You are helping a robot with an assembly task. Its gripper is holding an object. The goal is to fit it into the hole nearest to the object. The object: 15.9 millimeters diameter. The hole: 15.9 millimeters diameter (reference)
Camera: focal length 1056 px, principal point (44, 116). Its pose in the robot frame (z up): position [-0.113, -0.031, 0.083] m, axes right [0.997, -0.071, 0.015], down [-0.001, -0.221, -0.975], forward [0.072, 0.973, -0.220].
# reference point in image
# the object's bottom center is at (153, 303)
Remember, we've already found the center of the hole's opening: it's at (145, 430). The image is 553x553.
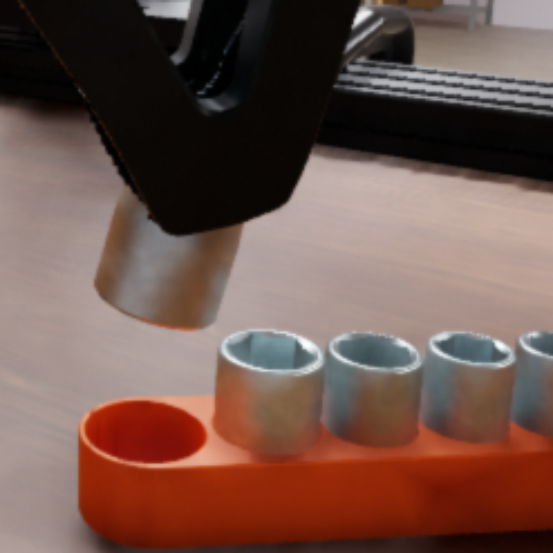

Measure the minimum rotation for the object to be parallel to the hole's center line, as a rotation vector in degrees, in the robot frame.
[0, -14, 0]
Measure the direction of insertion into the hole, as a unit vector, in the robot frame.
[0.00, 0.00, -1.00]
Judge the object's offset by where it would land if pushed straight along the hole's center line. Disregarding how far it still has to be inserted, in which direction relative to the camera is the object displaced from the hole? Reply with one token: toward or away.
toward
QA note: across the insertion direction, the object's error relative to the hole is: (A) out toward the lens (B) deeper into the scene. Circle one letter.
A
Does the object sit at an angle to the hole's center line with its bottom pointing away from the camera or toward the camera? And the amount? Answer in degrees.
3 degrees toward
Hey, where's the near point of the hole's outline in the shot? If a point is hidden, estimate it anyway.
(143, 462)
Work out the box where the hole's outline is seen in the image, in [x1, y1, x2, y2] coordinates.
[85, 401, 205, 462]
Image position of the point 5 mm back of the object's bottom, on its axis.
(164, 266)
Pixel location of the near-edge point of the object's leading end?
(153, 326)
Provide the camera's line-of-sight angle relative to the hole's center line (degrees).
61
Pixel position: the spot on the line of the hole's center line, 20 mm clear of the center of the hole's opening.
(150, 288)
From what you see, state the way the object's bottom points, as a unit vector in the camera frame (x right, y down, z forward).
[-0.25, 0.95, 0.20]
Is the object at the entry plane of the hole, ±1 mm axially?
no
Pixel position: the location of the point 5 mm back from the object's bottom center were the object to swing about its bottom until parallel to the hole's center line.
(155, 265)
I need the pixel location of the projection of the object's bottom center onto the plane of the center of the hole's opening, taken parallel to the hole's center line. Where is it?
(147, 442)
